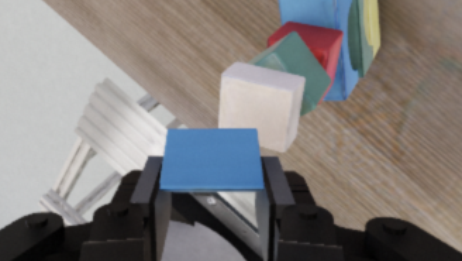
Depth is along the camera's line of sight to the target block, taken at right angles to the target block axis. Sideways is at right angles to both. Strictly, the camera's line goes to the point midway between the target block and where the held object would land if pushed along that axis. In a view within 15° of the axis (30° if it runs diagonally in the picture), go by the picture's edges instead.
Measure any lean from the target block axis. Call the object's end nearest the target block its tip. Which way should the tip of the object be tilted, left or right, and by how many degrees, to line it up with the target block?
Right, 24 degrees

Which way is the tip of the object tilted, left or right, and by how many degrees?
Left, 24 degrees

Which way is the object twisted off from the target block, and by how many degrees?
Counterclockwise, 2°

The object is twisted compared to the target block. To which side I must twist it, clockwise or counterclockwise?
Clockwise
